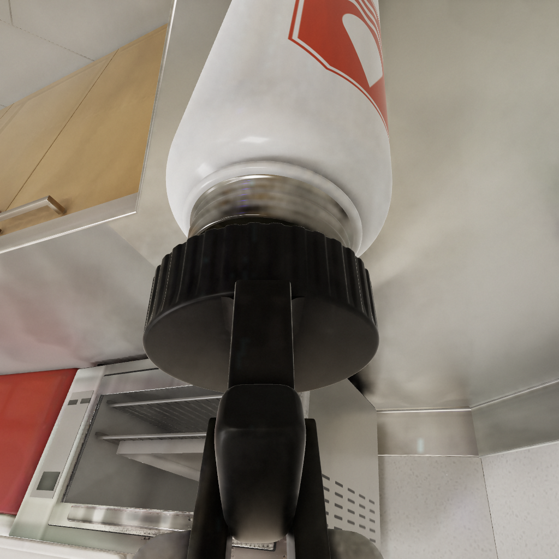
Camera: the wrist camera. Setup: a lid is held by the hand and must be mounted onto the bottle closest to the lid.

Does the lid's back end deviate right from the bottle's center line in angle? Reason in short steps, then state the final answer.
Leading end at (262, 295)
50 mm back along its center line: (261, 460)
If it were straight, that would be at (237, 459)
The difference has a component of 24.3 px right
At about 3.94 px/mm, that's 24.3 / 3.94 = 6.2 mm
Its back end leans asin(6.2 / 50) = 7° that way, so its leading end points left
So: yes
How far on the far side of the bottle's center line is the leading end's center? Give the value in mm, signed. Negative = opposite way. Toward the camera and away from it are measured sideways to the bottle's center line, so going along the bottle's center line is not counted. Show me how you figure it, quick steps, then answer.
Leading end at (262, 295), bottle at (265, 271)
Gap along the axis ≈ 13.0 mm
Pushed straight on, it lands at (267, 263)
Its miss has a component of 8.3 px towards the camera
Scale that way ≈ 1.7 px/mm
Offset = 8.3 / 1.7 = 4.9 mm
So: -4.9
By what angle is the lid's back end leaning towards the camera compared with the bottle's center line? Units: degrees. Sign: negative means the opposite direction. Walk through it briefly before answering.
If it were straight, the lid would be seen about 58° from end-on
It's seen about 57° from end-on
Its back end leans 58 - 57 = 1° towards the camera, so its leading end points away from the camera
So: 1
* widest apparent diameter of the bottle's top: 164 px
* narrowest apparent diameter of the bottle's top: 96 px
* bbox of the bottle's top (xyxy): [186, 213, 348, 313]
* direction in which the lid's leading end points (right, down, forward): [-0.02, -0.81, 0.58]
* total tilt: 7°
